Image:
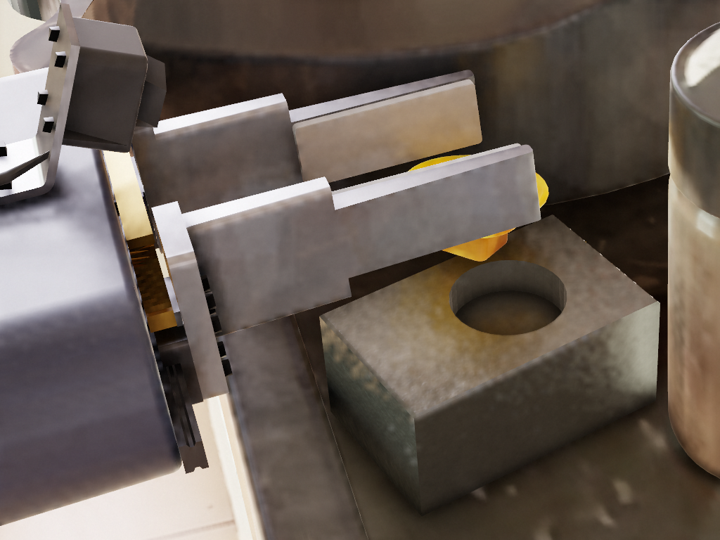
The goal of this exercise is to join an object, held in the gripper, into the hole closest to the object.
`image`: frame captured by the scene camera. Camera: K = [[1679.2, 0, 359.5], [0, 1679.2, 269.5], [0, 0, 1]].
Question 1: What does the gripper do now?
Tilt the object's rear end 6° to the left and 10° toward the viewer, pivoting on its lower end. Move the object 9 mm to the right and 17 mm toward the viewer. Then guide it straight in.
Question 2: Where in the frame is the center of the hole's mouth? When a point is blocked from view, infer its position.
(507, 296)
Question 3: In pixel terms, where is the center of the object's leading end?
(471, 244)
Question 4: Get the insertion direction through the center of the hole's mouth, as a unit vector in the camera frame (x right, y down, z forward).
[0.08, 0.78, 0.62]
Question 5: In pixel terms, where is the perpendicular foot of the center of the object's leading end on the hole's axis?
(507, 285)
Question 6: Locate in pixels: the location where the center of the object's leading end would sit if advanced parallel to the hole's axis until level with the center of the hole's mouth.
(471, 255)
